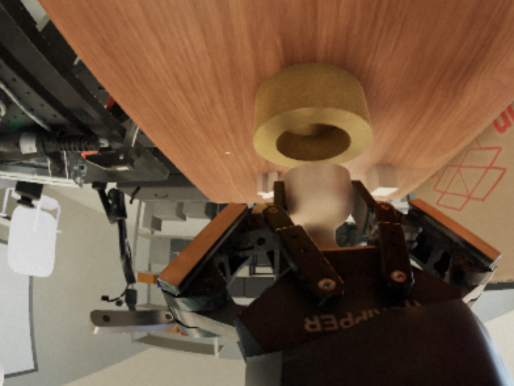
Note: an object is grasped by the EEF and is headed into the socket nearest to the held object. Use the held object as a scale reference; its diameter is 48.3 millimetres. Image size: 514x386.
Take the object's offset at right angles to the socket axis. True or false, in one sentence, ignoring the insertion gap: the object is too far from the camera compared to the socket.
True, it is too far from the camera.
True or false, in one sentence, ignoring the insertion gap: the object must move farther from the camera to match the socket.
False, it must not move farther from the camera.
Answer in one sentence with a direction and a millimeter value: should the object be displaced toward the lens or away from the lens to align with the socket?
It should be displaced 12 mm toward the lens.
